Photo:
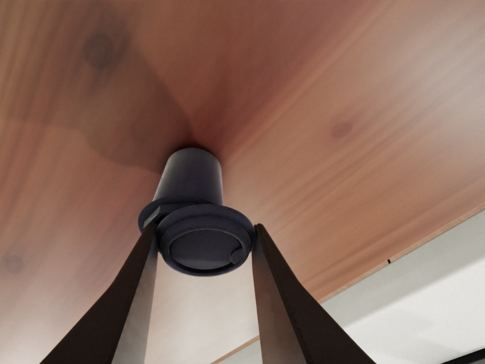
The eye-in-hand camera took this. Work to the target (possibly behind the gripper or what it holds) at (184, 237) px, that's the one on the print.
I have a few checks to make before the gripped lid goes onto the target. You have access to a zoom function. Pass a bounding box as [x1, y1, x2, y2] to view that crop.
[80, 120, 280, 320]
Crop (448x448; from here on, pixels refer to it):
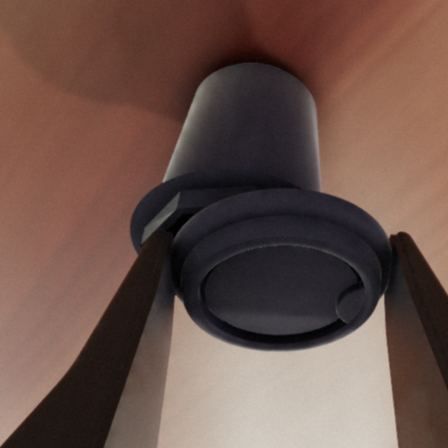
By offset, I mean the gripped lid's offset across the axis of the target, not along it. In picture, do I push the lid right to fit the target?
No
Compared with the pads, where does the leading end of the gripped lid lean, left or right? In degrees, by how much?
0°
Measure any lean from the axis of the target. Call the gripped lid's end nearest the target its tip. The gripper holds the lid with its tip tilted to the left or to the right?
The tip is tilted to the left.
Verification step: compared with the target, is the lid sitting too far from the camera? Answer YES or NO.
NO
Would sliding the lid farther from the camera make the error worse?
No
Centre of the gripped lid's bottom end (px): (282, 262)
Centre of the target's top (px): (234, 262)
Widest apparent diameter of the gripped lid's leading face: 223 px
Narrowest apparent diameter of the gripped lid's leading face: 137 px
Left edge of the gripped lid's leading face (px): (169, 258)
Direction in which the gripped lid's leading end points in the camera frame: [-0.07, -0.69, 0.72]
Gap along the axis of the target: 1.7 mm
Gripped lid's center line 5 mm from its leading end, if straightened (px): (279, 287)
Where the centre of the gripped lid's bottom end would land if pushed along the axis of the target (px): (283, 254)
